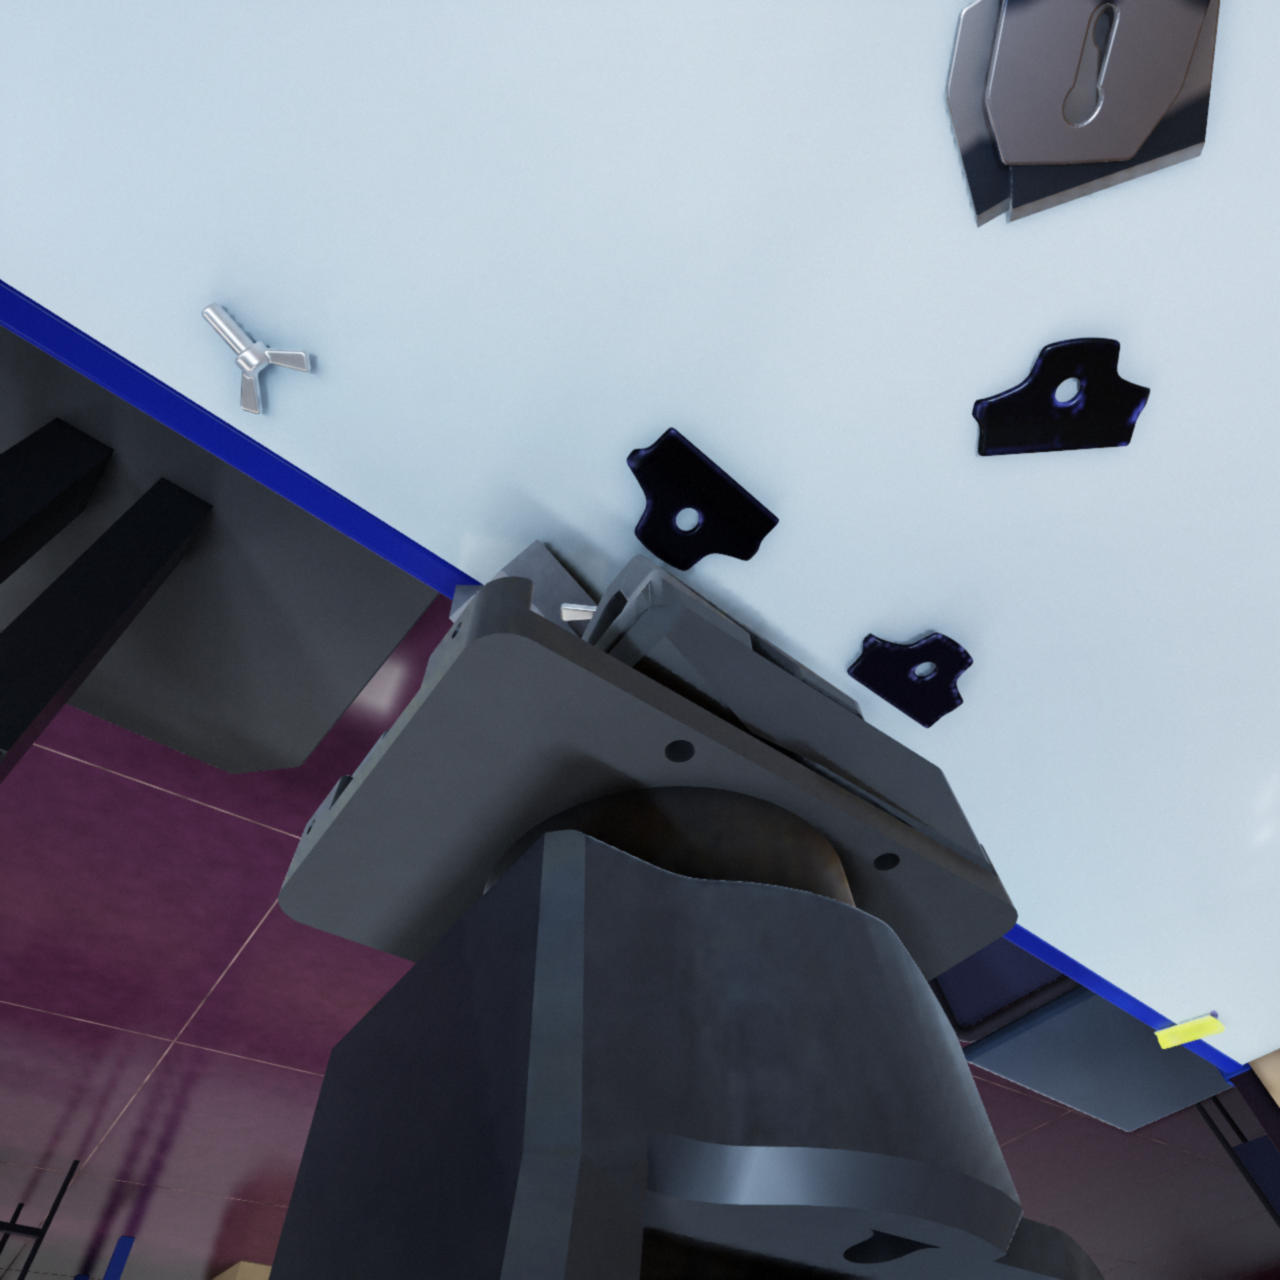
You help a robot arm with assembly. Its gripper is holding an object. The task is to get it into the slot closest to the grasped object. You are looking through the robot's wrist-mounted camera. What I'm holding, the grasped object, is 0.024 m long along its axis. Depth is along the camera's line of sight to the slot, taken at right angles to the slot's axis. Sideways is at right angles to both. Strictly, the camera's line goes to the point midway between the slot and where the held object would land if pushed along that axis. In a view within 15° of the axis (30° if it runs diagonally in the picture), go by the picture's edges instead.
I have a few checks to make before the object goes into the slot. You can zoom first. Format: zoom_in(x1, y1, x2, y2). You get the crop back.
zoom_in(470, 570, 650, 750)
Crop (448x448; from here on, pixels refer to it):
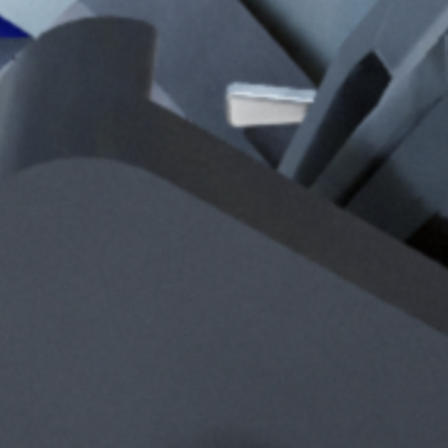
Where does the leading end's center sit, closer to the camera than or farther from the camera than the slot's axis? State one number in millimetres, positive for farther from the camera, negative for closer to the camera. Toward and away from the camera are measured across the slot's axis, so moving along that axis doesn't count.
-4.9
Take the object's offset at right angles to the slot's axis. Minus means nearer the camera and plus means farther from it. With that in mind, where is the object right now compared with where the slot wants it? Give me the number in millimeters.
-4.9 mm
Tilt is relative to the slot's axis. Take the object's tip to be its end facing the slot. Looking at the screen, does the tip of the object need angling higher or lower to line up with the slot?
Higher
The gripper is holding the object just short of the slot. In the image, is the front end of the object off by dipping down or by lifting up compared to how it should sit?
down
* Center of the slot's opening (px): (329, 192)
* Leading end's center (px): (300, 167)
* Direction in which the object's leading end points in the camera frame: [-0.60, 0.55, 0.58]
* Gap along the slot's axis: 2.8 mm
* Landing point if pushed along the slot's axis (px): (284, 178)
